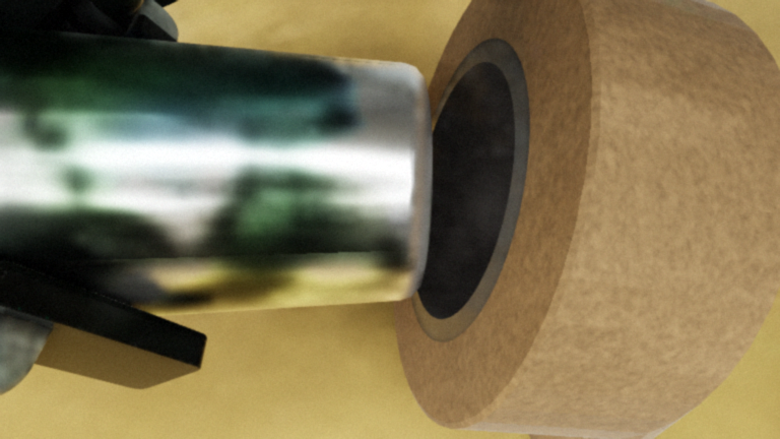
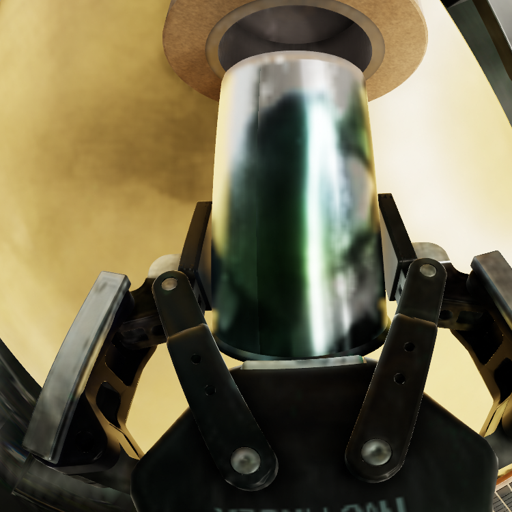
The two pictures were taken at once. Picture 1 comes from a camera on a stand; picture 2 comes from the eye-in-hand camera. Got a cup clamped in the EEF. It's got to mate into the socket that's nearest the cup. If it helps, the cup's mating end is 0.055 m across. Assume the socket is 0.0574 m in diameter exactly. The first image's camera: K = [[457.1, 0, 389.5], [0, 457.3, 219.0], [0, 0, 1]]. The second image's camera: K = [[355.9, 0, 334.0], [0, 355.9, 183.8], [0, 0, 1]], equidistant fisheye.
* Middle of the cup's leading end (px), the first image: [421, 184]
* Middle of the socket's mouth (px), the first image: [451, 191]
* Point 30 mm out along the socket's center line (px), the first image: [320, 167]
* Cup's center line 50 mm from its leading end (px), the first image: [196, 180]
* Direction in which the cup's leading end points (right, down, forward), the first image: [1.00, 0.01, 0.03]
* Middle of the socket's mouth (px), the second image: [294, 57]
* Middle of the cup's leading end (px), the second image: [293, 73]
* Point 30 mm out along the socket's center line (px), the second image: [294, 130]
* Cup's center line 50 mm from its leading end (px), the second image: [295, 213]
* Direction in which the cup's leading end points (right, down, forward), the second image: [-0.02, -1.00, 0.03]
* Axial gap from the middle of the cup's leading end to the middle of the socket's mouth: 7.2 mm
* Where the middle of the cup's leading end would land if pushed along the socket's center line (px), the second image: [293, 57]
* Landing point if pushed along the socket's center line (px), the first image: [451, 189]
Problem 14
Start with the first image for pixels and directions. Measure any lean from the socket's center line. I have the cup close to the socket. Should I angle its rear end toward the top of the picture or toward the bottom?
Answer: Top
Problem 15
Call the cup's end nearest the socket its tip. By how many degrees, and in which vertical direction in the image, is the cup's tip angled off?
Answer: 9.5° up
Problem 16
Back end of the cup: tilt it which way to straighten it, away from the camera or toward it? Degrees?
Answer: Toward the camera, 9.8°
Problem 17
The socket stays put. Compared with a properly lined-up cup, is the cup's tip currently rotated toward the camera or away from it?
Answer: The tip is rotated 9.8° toward the camera.
